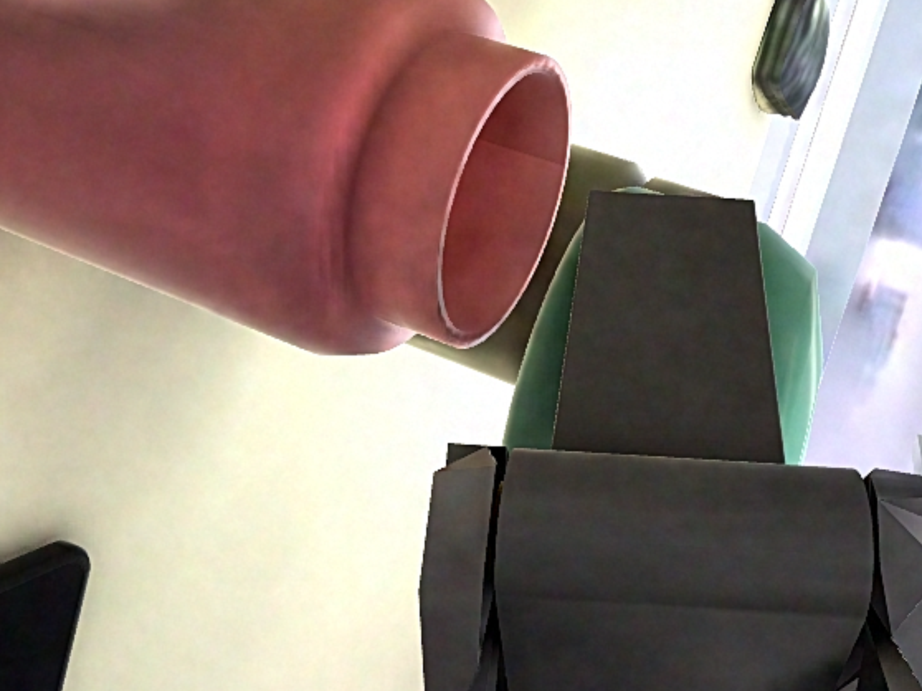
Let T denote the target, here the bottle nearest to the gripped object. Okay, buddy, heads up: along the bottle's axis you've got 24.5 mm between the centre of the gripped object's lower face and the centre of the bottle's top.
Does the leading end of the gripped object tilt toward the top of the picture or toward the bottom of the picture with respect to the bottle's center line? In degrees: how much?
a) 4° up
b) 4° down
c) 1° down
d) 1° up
b

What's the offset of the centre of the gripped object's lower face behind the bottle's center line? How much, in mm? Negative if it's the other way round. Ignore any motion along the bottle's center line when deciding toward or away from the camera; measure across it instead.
-1.9

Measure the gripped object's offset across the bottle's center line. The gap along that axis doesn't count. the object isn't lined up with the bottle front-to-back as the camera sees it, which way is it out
forward, toward the camera

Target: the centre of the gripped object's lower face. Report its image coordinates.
[578, 386]

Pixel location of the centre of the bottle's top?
[510, 205]

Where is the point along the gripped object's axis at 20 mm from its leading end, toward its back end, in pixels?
[686, 418]

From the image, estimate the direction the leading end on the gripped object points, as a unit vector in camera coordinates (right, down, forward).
[-0.94, -0.24, 0.23]

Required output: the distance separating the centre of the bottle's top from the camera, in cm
17.0 cm

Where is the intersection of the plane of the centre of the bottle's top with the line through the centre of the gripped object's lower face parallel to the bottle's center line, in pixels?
[456, 340]

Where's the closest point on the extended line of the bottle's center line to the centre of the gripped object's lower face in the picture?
[630, 245]

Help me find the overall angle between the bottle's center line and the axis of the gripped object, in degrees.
4°
